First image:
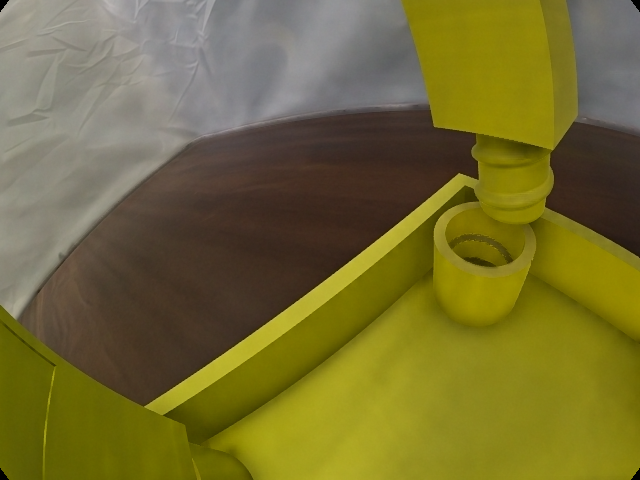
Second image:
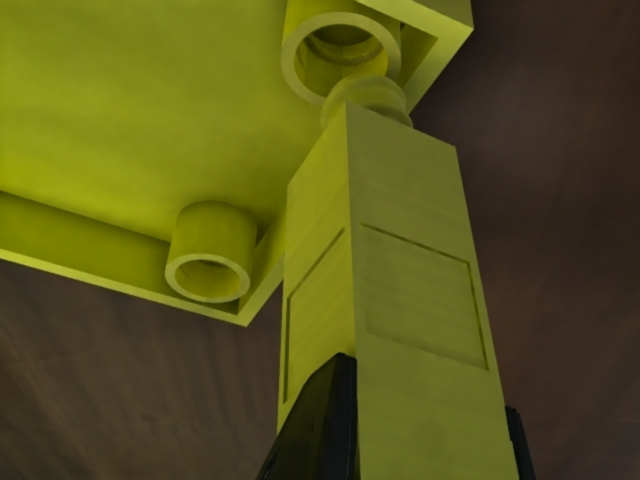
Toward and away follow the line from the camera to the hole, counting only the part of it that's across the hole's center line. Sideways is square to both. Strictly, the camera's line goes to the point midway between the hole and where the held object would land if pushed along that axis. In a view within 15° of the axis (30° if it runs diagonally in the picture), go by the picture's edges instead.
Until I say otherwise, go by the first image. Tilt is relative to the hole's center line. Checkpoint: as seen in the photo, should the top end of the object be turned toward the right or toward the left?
right

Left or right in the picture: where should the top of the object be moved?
Right

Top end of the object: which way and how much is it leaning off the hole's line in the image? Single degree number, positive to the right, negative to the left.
-4.5°

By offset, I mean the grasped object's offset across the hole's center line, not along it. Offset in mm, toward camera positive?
-7.7 mm

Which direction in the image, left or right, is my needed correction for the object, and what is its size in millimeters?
Left, 6.4 mm

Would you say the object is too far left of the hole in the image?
No

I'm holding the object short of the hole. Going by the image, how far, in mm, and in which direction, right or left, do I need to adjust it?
6.4 mm, left

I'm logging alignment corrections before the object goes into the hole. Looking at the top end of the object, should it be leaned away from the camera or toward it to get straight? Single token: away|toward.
toward
